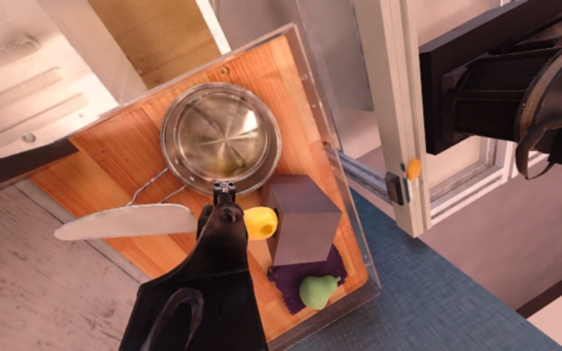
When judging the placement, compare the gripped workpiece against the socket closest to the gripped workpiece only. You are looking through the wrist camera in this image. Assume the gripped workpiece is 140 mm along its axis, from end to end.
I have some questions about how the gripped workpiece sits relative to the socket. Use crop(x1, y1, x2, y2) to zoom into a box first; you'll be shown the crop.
crop(150, 130, 310, 290)
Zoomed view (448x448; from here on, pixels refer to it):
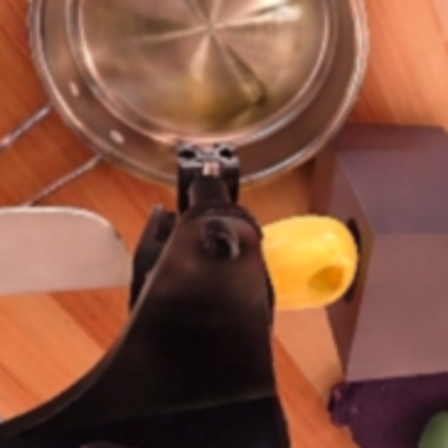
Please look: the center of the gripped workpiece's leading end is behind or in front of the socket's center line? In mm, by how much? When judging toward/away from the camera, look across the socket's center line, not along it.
Unclear from this view: somewhere between 18.0 mm in front and 6.0 mm in front. I'd look again from closer, or from another side.
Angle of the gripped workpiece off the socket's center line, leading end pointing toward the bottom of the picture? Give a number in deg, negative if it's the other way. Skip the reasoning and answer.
1.0
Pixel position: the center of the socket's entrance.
(349, 260)
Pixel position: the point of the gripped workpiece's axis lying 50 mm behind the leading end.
(171, 263)
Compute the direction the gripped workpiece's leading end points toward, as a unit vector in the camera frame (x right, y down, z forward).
[0.96, 0.05, 0.28]
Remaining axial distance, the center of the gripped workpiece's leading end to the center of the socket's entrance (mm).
1.4 mm
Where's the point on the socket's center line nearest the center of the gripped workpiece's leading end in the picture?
(344, 260)
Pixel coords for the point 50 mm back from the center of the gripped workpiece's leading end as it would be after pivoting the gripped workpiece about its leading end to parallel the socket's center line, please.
(170, 266)
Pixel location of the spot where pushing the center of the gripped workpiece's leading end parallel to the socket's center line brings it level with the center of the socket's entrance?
(360, 260)
